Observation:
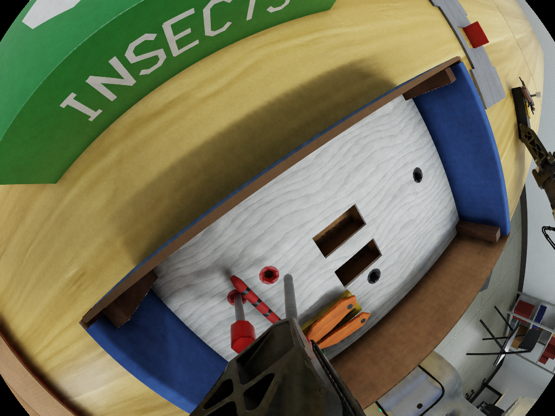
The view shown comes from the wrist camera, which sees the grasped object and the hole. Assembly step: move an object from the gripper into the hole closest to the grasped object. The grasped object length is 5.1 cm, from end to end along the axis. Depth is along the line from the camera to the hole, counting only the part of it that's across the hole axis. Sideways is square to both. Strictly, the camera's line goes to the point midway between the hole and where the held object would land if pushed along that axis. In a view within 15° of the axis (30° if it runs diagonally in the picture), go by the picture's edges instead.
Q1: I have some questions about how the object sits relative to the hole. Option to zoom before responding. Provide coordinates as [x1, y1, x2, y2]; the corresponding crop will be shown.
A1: [240, 220, 340, 320]
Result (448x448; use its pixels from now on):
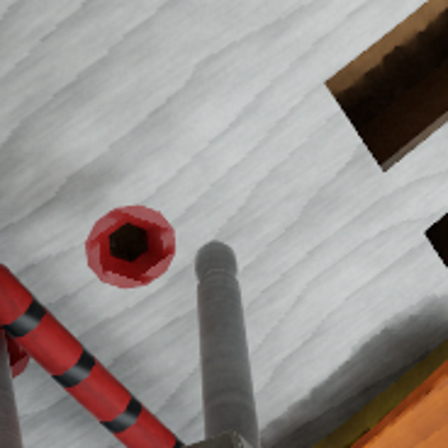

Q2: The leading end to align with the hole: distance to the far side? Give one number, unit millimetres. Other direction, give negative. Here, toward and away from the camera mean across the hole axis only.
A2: 1.8

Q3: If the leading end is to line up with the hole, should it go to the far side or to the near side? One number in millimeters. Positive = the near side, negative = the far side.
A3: -1.8

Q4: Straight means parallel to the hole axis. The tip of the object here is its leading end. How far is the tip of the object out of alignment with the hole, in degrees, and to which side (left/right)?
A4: 14 degrees, right

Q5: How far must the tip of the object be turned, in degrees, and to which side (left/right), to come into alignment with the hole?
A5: 14 degrees, left

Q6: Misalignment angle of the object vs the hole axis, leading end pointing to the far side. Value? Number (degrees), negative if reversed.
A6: -1

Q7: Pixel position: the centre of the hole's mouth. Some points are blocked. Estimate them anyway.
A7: [131, 247]

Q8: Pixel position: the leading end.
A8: [214, 246]

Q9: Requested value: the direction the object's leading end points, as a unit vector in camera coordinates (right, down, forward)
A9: [-0.01, -0.23, 0.97]

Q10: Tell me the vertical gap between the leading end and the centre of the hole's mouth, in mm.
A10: 13.2 mm

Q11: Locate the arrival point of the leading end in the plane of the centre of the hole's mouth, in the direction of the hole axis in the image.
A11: [182, 201]
